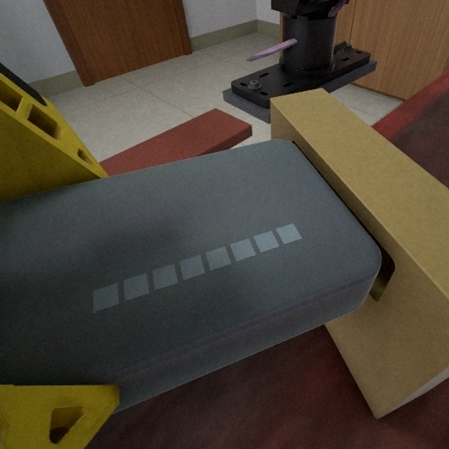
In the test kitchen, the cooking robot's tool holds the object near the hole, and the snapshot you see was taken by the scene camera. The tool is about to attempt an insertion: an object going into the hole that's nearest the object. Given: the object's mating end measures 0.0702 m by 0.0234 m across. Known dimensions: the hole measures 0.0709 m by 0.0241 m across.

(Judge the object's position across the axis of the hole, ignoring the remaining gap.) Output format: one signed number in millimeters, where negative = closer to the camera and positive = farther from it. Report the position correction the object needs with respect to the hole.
4.8
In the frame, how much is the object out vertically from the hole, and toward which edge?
1.5 mm, toward the top edge
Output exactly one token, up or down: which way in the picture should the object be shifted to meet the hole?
down
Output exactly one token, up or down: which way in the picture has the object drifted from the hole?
up
